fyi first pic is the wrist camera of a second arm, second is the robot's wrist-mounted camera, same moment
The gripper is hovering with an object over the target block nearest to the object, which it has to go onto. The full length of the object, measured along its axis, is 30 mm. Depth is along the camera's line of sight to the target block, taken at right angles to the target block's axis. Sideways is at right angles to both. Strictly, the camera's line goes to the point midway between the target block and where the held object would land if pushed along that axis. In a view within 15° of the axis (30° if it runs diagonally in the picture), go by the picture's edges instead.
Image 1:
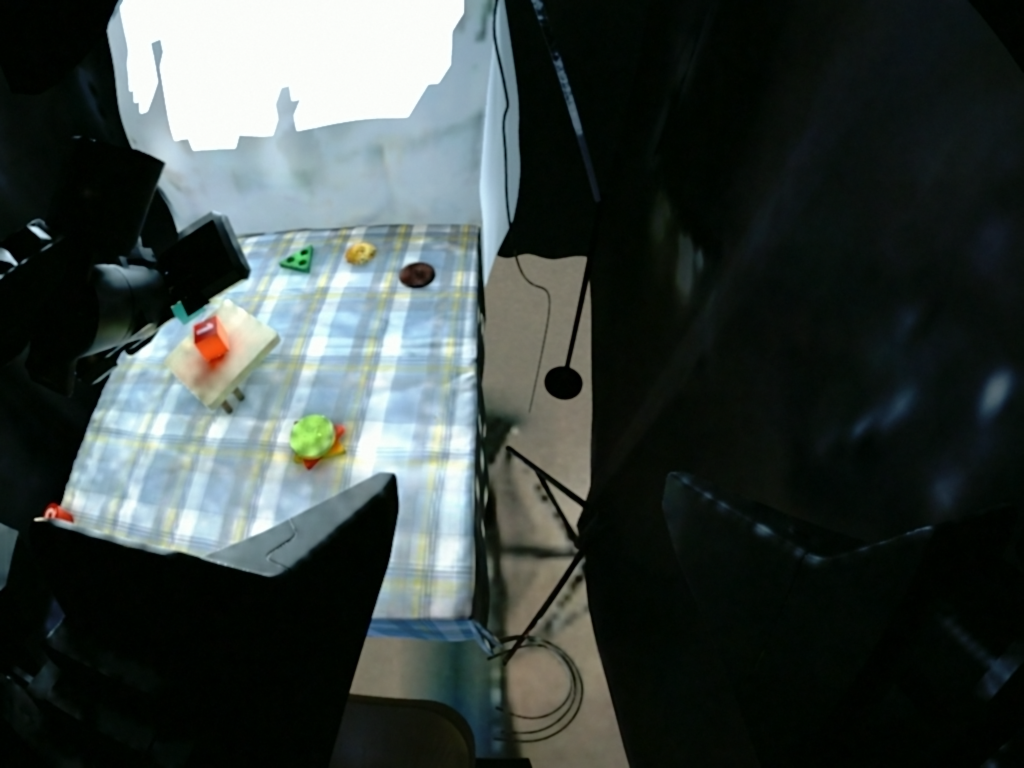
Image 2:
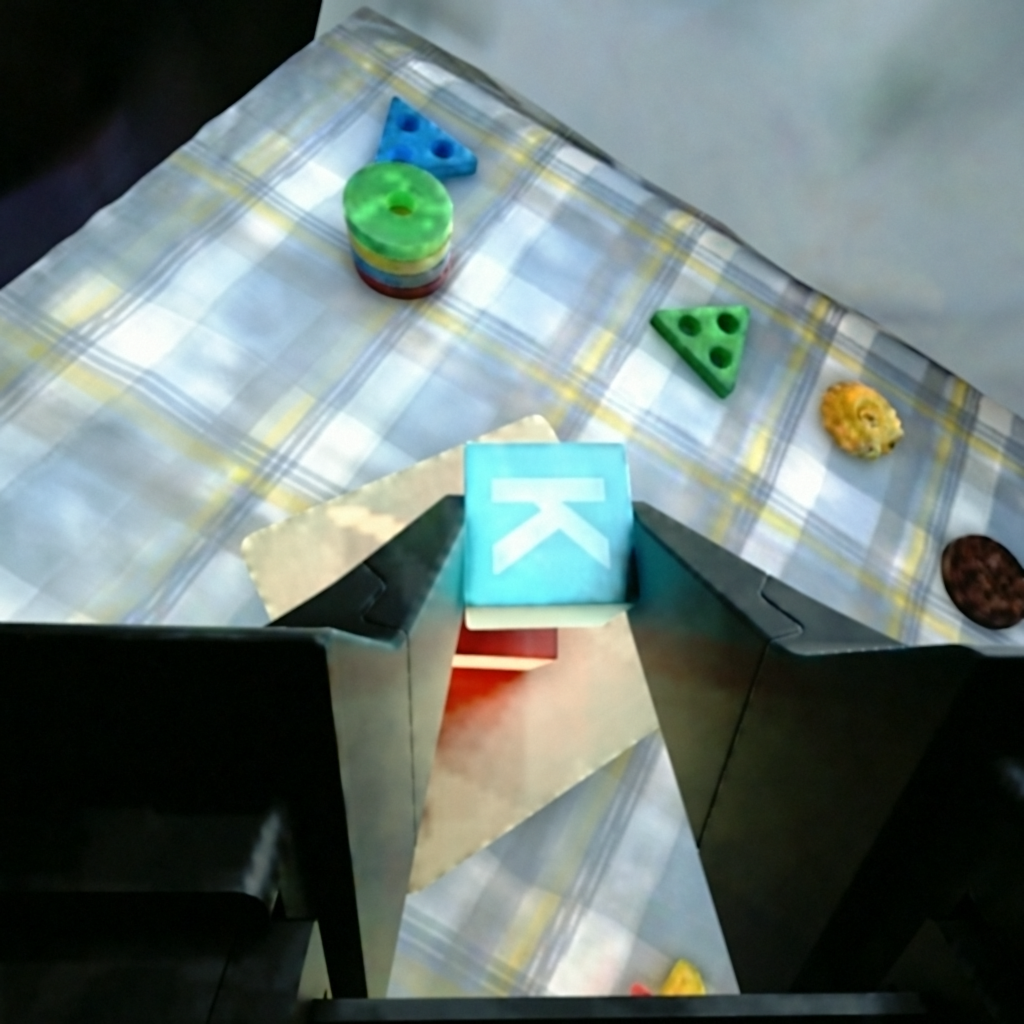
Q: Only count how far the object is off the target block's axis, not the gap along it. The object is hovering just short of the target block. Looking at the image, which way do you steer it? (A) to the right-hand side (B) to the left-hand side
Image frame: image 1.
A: B
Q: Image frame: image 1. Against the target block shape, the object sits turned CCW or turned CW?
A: CCW
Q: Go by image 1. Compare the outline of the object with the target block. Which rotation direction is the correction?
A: Clockwise
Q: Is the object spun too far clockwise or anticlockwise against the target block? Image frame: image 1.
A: anticlockwise
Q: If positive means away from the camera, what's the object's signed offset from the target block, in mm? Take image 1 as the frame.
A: +3.0 mm
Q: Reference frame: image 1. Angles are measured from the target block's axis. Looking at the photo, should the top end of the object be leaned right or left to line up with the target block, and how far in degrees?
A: Right, 8.8°
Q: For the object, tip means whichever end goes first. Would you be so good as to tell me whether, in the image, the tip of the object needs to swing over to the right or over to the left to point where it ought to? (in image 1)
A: It needs to swing 8.8° over to the left.
